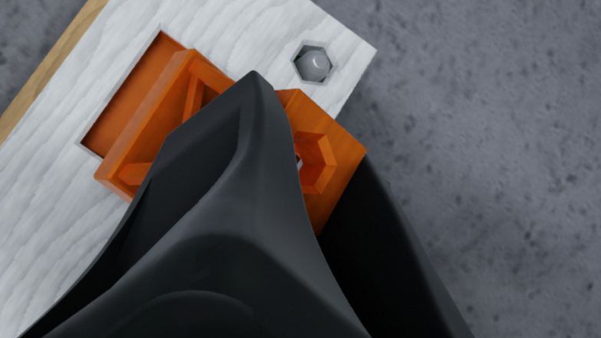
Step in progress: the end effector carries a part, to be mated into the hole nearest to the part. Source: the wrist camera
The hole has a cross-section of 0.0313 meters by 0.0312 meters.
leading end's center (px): [191, 156]
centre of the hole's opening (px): [181, 125]
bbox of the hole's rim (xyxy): [76, 24, 279, 228]
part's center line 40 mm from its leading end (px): [305, 162]
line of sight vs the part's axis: 27°
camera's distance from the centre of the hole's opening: 18.4 cm
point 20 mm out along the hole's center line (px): [200, 106]
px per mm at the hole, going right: 4.6
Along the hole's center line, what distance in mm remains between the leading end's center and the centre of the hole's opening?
Can't tell exactly from nearly end-on: about 1 to 20 mm. A side view would help.
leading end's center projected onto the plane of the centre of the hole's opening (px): [178, 166]
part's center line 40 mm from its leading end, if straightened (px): [241, 119]
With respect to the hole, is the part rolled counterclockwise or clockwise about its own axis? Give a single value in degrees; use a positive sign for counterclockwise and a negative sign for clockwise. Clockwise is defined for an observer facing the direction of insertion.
1
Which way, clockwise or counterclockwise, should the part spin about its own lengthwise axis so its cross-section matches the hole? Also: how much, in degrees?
clockwise, 1°
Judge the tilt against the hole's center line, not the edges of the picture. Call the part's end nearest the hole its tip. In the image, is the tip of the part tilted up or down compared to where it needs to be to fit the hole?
up
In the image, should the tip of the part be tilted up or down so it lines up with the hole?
down
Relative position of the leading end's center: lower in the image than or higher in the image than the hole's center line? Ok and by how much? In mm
lower, 8.9 mm
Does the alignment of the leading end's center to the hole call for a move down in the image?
no
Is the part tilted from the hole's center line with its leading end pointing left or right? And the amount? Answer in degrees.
left, 16°
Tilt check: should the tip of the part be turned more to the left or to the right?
right
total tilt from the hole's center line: 18°
